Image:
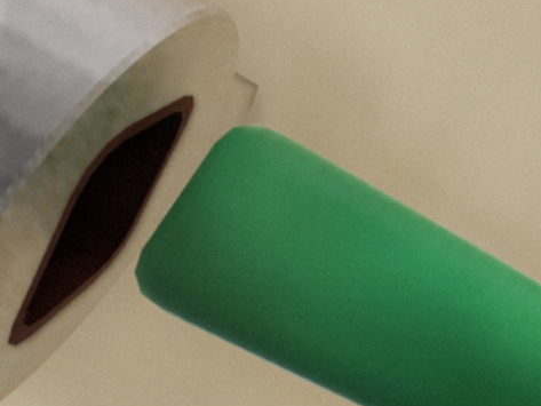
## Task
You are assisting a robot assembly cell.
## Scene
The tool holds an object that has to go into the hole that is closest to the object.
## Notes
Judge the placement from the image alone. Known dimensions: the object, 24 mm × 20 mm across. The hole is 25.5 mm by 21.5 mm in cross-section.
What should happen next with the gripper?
Twist the object 32° anticlockwise, as seen from its tail end. Move the object 5.6 mm toward the bottom of the picture. Then push it straight in.
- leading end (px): (181, 196)
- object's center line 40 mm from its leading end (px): (471, 350)
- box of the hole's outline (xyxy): [26, 112, 182, 325]
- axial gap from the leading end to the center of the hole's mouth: 5.3 mm
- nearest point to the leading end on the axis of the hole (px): (154, 237)
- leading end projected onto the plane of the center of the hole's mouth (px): (136, 172)
